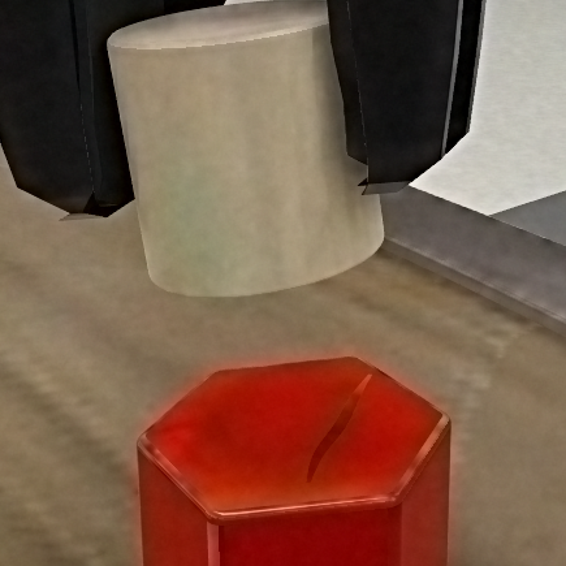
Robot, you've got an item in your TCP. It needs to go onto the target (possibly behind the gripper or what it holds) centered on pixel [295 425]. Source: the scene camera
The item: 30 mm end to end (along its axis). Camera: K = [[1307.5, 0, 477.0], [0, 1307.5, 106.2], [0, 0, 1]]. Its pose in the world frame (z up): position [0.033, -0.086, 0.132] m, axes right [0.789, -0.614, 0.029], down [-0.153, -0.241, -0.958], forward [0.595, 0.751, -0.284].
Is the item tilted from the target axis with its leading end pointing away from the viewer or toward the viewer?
Toward

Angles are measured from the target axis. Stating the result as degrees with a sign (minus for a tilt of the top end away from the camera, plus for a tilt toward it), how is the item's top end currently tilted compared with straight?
-4°

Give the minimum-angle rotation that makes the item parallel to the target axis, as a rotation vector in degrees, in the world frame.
[7, 5, 0]

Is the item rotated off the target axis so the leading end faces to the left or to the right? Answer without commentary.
Right

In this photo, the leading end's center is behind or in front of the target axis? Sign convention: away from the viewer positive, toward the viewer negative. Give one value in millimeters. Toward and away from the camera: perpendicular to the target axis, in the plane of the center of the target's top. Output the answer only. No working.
-1

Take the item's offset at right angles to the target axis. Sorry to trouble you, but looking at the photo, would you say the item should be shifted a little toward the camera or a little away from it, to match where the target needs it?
away

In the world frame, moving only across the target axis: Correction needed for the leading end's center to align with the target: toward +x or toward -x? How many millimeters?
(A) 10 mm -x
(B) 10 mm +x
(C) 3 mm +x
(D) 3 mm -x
C

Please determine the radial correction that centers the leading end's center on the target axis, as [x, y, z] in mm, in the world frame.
[3.2, -0.4, 0.0]

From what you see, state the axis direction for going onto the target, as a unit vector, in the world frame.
[0.00, 0.00, -1.00]
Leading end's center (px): x=268, y=253
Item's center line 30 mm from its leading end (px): x=230, y=18
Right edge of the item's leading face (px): x=384, y=235
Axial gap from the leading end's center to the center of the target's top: 25 mm
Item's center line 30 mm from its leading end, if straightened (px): x=264, y=19
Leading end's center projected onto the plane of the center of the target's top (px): x=271, y=431
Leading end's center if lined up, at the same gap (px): x=292, y=249
